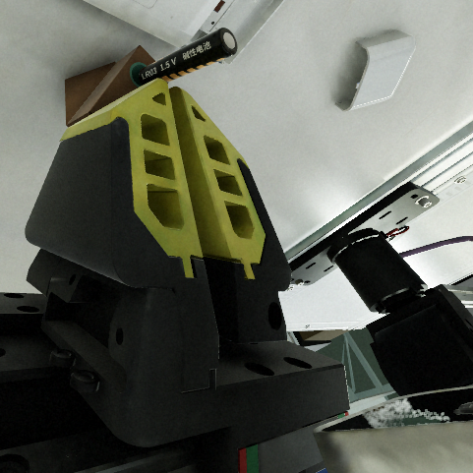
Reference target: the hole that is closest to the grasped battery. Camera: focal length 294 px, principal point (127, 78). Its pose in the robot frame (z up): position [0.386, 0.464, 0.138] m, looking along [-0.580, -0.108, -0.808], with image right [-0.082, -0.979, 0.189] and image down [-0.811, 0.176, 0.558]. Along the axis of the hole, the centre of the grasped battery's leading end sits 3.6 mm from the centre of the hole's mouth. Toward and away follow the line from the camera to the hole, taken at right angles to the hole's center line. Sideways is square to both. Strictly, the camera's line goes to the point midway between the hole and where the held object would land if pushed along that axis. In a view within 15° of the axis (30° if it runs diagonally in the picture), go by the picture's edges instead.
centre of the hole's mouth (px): (141, 75)
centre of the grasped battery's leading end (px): (145, 79)
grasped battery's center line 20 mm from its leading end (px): (177, 64)
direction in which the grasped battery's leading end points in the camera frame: [-0.58, 0.29, 0.76]
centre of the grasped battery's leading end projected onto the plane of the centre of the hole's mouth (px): (140, 82)
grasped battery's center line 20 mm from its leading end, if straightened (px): (174, 62)
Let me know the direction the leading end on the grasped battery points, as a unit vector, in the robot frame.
[-0.63, 0.54, -0.56]
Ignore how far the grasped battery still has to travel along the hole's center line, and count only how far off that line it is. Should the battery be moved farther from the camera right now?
Yes
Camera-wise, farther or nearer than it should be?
Nearer
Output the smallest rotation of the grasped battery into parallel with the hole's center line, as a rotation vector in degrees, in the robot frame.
[0, 3, 3]
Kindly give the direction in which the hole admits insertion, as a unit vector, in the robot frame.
[-0.68, 0.50, -0.53]
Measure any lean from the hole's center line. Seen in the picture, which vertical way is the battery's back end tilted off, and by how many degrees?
Down, 4°
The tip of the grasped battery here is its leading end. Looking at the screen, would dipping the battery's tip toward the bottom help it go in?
Yes
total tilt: 4°
